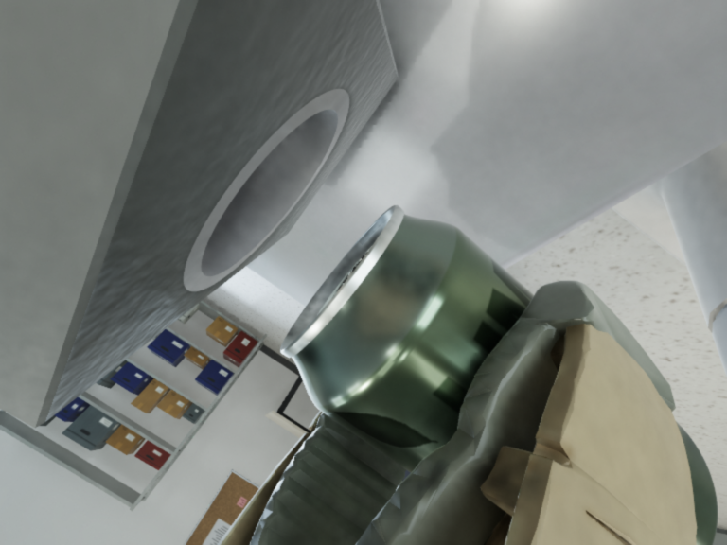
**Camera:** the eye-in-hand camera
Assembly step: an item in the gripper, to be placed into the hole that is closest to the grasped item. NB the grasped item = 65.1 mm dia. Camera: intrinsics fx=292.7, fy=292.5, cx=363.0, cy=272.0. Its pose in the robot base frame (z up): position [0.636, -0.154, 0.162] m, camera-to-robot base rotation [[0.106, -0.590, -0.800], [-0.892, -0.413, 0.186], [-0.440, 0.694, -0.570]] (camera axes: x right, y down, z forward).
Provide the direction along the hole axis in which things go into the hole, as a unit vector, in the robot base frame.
[0.41, 0.91, 0.00]
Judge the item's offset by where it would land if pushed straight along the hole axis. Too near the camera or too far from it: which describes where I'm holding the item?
Too near the camera.
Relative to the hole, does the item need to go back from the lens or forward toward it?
Back from the lens, 22.8 mm.
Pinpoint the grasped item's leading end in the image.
(337, 274)
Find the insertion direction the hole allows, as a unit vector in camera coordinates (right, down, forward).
[-0.77, -0.62, -0.16]
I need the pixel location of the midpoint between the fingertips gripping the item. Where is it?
(457, 329)
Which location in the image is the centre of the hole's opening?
(275, 198)
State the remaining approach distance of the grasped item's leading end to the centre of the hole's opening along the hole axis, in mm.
32.0 mm
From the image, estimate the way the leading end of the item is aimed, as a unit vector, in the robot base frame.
[0.40, 0.92, 0.00]
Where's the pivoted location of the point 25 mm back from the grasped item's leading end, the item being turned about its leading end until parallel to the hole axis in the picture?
(400, 324)
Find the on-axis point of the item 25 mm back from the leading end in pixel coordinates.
(400, 324)
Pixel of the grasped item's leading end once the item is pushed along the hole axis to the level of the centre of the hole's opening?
(247, 204)
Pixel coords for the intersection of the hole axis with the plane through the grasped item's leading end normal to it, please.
(345, 254)
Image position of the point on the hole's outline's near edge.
(252, 173)
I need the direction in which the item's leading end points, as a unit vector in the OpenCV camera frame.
[-0.77, -0.62, -0.15]
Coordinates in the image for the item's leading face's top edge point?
(392, 205)
